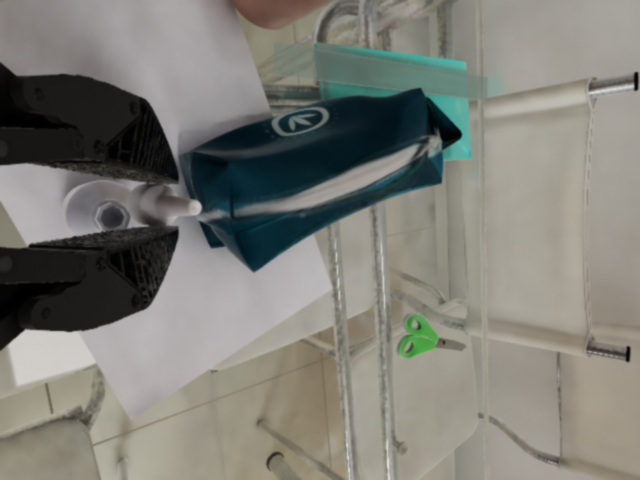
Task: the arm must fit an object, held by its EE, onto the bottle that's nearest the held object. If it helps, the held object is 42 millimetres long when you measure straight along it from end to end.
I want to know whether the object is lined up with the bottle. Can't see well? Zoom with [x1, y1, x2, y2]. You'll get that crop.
[60, 120, 220, 280]
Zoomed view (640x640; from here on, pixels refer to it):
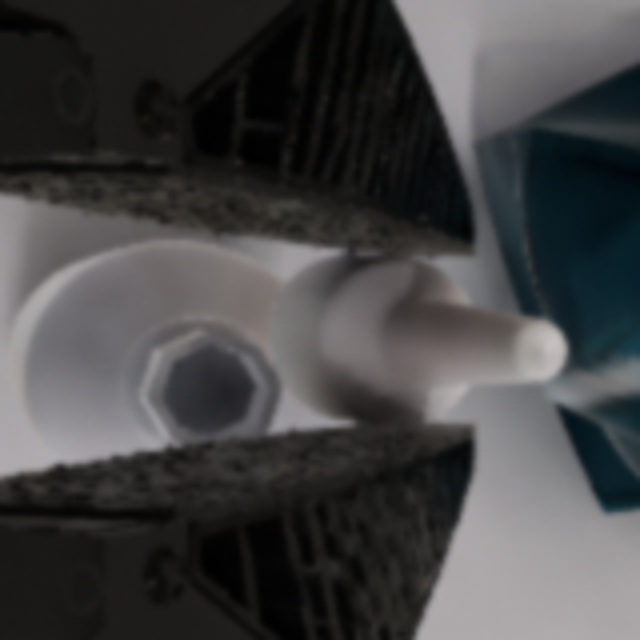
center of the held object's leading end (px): [348, 337]
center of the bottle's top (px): [216, 393]
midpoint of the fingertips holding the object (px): [437, 340]
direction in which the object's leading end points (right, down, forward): [-0.74, -0.09, 0.66]
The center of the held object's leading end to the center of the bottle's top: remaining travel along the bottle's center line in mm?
Can't tell exactly when looking along the axis: roughly 5 to 28 mm. A side view would help.
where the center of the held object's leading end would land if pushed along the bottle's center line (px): [324, 335]
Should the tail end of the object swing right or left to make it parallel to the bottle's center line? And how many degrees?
15° left
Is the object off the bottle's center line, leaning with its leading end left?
yes
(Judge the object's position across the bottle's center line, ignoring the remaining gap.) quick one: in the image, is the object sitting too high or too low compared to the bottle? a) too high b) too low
a
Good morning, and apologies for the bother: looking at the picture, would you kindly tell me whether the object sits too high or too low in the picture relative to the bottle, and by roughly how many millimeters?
Too high, by 6.9 mm
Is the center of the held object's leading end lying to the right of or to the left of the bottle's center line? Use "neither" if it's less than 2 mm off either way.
right
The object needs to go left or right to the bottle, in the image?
Left
